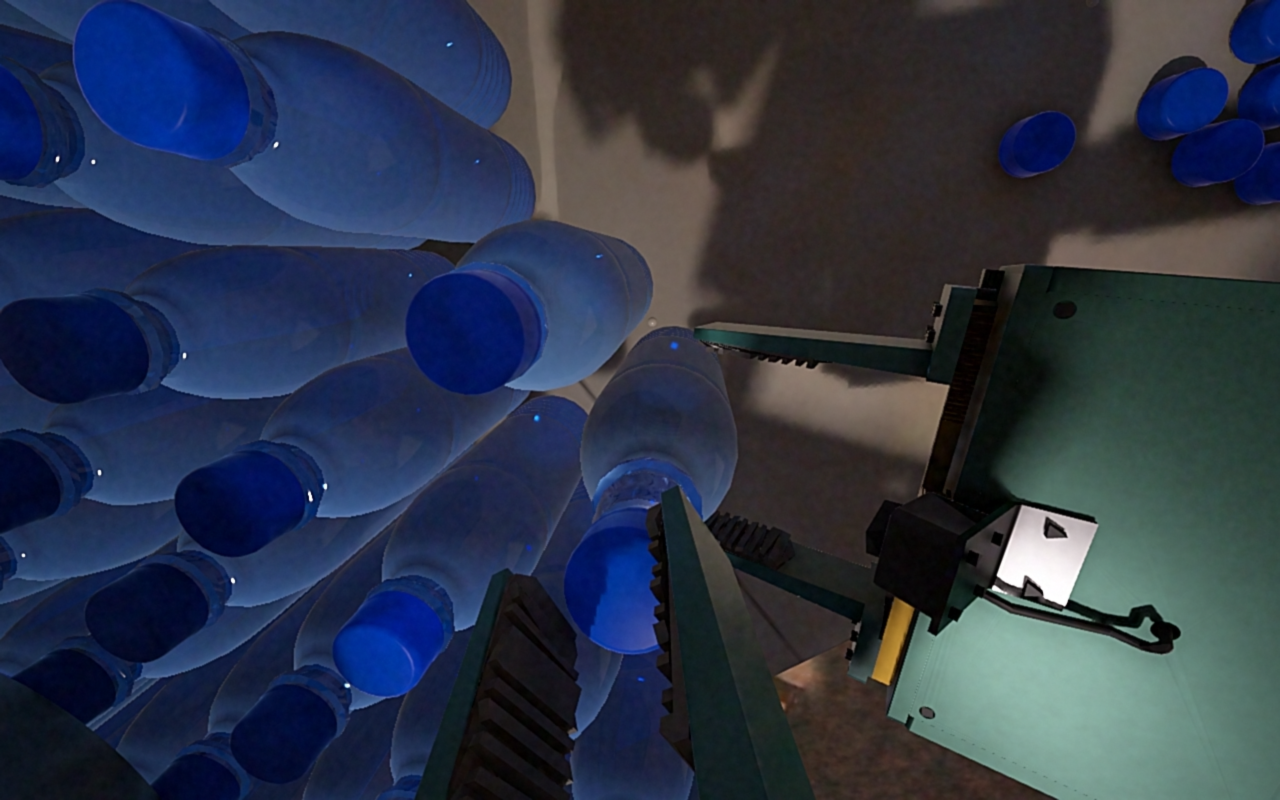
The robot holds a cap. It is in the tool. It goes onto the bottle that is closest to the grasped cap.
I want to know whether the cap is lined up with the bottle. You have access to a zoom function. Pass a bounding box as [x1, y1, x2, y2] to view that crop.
[540, 480, 720, 660]
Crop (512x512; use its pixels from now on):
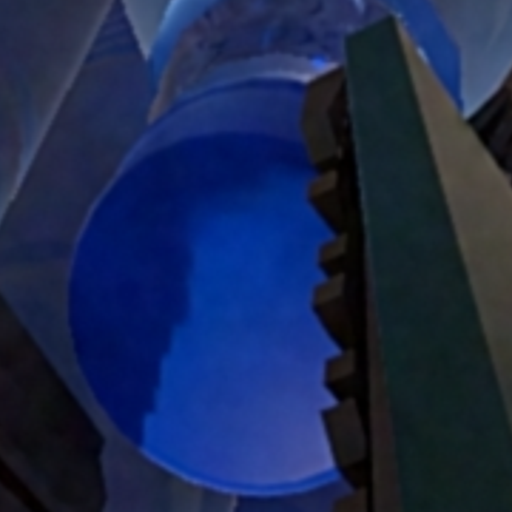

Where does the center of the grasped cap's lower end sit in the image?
(275, 245)

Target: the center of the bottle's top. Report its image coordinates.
(287, 178)

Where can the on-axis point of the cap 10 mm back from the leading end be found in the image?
(250, 301)

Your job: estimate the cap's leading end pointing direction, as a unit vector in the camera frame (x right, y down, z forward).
[0.18, -0.09, 0.98]

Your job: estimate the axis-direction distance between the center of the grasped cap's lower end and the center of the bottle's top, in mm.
5.6 mm

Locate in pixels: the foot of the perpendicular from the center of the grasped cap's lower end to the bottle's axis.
(280, 215)

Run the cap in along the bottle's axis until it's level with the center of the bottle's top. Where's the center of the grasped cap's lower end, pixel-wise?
(282, 206)

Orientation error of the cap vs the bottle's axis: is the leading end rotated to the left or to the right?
Right

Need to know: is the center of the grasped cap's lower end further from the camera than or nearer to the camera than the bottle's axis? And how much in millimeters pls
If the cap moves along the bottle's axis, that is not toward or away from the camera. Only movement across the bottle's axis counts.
Further, 3.0 mm

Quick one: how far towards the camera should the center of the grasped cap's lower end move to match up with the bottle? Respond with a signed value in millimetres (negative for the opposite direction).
3.0

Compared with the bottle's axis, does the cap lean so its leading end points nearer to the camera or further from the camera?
Further
